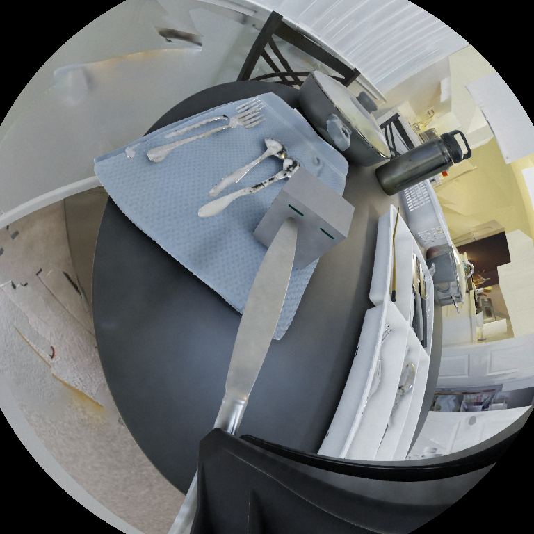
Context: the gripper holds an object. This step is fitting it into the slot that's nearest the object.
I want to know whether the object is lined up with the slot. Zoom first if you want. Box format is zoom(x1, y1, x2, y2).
zoom(260, 170, 360, 270)
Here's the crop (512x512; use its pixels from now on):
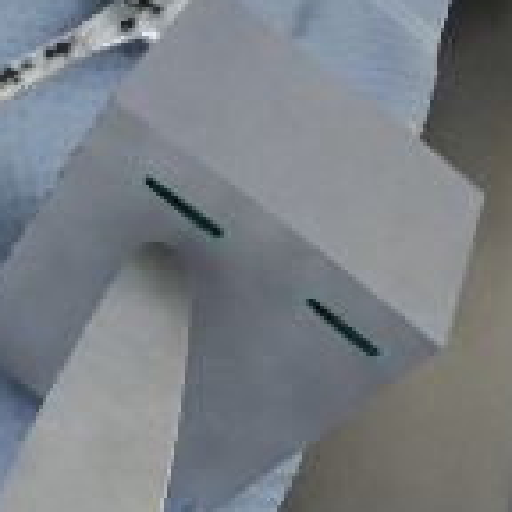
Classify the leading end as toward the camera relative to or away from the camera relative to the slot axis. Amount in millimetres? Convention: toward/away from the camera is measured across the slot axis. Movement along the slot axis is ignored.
away, 5 mm
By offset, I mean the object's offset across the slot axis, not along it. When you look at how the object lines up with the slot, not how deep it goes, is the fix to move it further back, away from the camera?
No
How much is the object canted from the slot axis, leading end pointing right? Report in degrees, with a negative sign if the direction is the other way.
-8
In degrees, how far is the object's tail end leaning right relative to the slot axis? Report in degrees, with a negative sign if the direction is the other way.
8
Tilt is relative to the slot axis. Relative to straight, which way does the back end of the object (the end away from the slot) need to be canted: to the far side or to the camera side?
Far side
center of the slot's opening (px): x=183, y=207
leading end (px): x=167, y=247
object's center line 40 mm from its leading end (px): x=103, y=455
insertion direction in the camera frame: [0.44, -0.74, 0.51]
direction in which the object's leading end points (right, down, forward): [0.26, -0.73, 0.63]
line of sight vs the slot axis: 42°
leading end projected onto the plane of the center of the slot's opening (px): x=174, y=236
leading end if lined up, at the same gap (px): x=176, y=218
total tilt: 12°
